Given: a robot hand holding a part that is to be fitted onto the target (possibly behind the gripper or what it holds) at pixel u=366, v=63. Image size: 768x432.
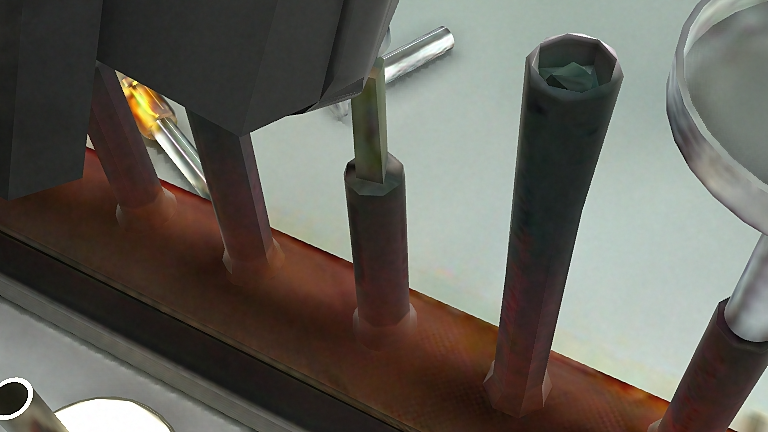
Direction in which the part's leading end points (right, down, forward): [0.12, 0.50, 0.86]
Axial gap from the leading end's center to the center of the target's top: 7.4 mm
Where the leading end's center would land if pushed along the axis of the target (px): [365, 65]
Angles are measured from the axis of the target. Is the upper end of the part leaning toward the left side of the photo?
Yes
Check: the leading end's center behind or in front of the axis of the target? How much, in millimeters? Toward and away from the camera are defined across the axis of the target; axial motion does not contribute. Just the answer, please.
0.5 mm in front
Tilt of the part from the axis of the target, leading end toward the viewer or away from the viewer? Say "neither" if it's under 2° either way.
Away
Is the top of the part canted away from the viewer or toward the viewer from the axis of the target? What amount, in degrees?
6° toward
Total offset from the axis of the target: 0.6 mm
